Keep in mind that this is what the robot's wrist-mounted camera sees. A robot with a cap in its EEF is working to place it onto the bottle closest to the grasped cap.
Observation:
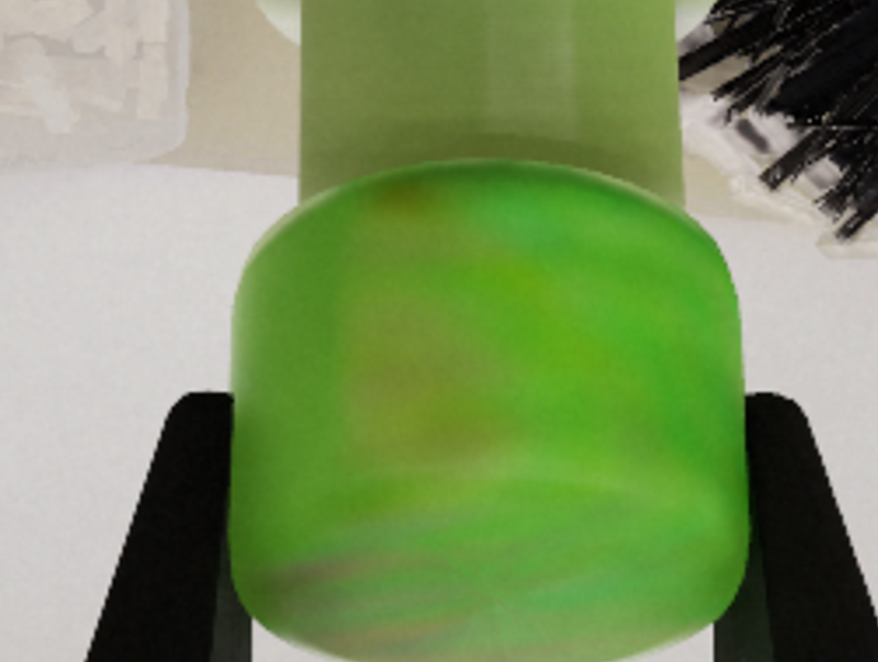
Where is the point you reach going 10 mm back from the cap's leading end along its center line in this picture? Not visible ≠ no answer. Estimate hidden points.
(488, 448)

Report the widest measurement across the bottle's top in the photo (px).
388 px

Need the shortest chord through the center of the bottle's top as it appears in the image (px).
158 px

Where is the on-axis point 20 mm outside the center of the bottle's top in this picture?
(496, 522)

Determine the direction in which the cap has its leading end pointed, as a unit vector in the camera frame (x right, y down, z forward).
[-0.04, -0.87, 0.49]

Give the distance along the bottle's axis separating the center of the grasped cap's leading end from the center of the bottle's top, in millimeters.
7.3 mm

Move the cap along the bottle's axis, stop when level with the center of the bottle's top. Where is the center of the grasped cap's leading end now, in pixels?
(486, 191)

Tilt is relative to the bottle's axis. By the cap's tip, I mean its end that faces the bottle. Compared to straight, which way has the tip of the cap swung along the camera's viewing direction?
Away from the camera

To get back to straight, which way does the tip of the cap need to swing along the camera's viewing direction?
Toward the camera

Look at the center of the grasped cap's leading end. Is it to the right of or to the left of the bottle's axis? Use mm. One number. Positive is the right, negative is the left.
-0.4

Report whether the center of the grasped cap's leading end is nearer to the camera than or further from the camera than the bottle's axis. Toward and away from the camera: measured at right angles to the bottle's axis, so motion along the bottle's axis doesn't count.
nearer
